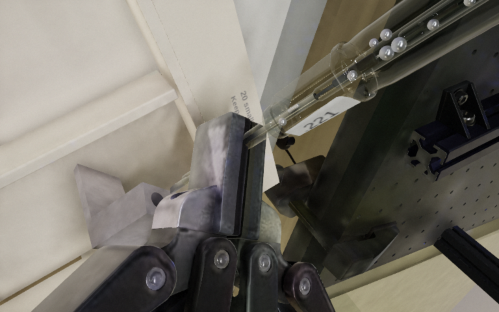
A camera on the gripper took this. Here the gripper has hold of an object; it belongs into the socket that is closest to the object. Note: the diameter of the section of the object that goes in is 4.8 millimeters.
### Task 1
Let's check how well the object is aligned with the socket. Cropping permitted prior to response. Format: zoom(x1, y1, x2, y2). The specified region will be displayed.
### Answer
zoom(110, 140, 210, 240)
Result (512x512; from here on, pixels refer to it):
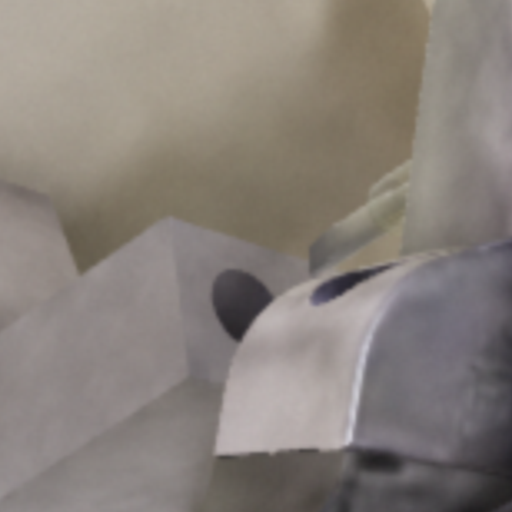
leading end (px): (311, 261)
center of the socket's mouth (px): (247, 309)
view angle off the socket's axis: 52°
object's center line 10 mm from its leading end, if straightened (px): (399, 203)
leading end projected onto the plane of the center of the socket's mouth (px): (275, 284)
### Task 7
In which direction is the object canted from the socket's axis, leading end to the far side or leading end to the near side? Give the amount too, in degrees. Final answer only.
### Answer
21° to the far side
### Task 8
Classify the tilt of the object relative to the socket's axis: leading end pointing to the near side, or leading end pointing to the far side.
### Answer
far side
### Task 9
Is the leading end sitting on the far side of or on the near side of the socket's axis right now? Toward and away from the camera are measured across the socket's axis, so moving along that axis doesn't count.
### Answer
far side
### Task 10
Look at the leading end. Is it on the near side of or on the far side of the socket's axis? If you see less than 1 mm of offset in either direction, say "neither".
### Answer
far side
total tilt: 21°
